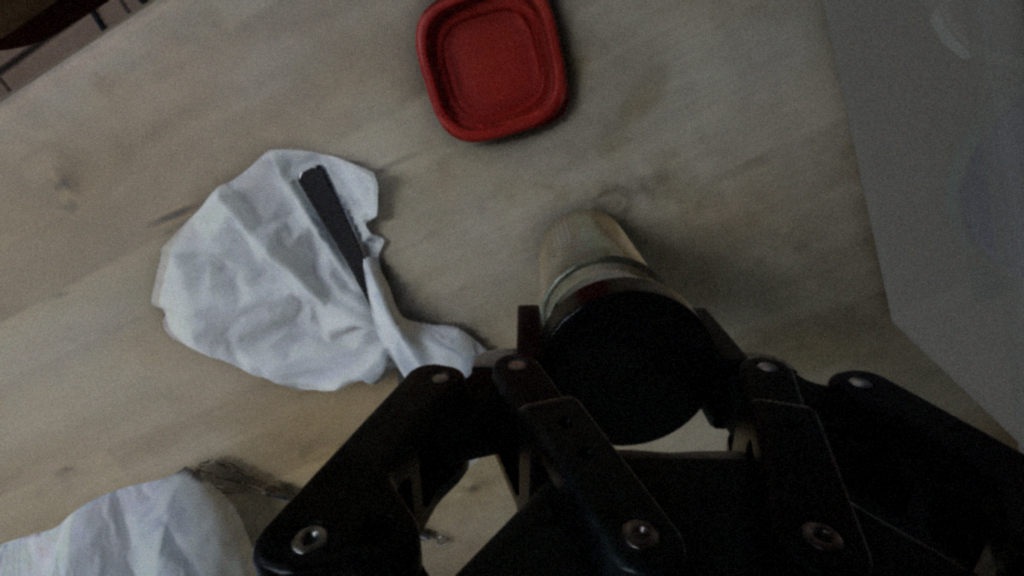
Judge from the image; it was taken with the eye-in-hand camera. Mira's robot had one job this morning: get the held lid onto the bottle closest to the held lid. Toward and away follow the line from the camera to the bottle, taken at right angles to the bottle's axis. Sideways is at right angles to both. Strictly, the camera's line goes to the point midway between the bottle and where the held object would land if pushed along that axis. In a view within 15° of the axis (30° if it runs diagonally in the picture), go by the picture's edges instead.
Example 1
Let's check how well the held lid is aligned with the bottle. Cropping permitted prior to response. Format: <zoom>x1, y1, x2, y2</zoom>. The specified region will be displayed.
<zoom>420, 110, 730, 420</zoom>
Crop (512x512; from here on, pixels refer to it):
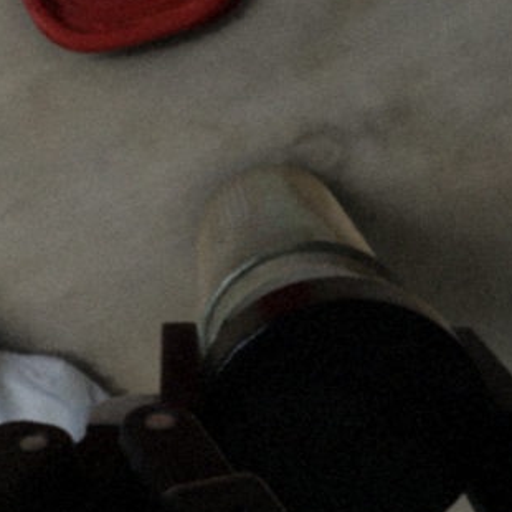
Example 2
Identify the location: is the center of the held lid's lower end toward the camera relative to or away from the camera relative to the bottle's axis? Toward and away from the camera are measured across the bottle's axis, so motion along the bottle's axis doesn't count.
Toward
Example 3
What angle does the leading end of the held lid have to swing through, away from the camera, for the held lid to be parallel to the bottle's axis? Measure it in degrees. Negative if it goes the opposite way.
1
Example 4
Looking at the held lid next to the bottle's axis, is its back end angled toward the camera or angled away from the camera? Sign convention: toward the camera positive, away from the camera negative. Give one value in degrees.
-1
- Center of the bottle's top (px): (314, 366)
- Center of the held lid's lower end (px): (330, 404)
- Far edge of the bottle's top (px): (343, 452)
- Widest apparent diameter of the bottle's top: 211 px
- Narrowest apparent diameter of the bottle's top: 185 px
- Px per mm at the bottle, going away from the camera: 4.2
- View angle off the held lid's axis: 30°
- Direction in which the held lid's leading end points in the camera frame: [0.03, -0.36, 0.93]
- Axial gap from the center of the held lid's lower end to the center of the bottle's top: 2.80 cm
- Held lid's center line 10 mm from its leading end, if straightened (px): (340, 432)
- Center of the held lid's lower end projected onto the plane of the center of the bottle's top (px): (308, 341)
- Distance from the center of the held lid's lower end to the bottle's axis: 0.62 cm
